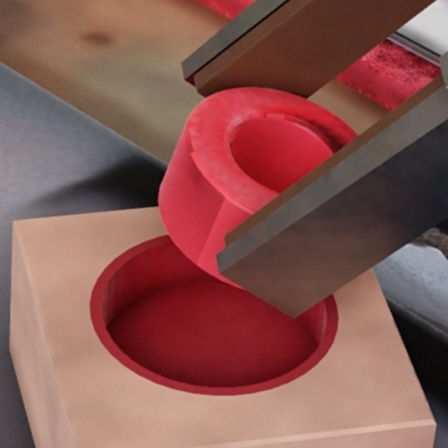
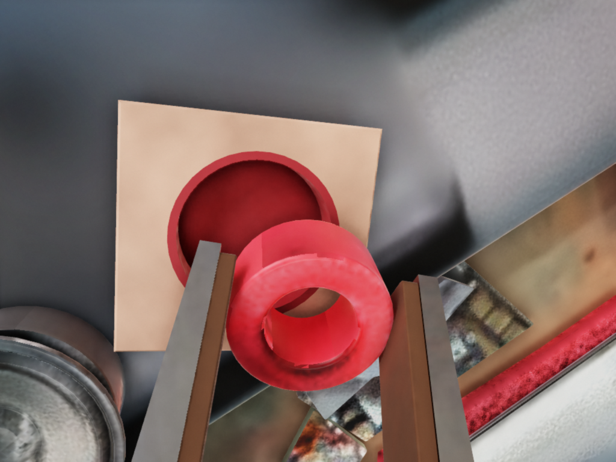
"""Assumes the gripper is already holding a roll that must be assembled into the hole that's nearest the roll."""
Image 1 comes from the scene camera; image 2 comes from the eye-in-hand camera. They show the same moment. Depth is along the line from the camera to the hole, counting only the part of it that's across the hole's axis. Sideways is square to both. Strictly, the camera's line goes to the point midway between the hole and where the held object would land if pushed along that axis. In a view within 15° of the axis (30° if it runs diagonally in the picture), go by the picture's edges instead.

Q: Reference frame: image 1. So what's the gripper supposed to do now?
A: Swing the roll's tail end 14° left, pivoting on its leading end. Move the roll 5 mm left and 12 mm towards the camera. Then push it straight in.
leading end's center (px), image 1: [253, 226]
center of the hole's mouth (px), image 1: [214, 310]
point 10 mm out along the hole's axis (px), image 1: [218, 260]
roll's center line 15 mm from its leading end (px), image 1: [284, 155]
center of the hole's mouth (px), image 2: [256, 238]
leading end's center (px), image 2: [303, 284]
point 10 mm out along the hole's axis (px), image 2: [262, 249]
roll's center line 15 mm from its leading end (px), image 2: [311, 328]
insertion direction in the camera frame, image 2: [-0.22, -0.21, 0.95]
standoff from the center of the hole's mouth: 8 mm
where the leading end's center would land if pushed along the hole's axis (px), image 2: [296, 273]
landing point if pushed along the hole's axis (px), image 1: [249, 264]
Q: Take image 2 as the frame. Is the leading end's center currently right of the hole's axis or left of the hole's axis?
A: right
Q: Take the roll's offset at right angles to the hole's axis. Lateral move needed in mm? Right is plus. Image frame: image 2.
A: -4 mm
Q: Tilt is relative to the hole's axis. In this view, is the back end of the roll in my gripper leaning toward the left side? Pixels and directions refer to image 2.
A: Yes
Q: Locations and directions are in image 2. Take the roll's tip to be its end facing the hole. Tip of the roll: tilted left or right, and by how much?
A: Right by 12°
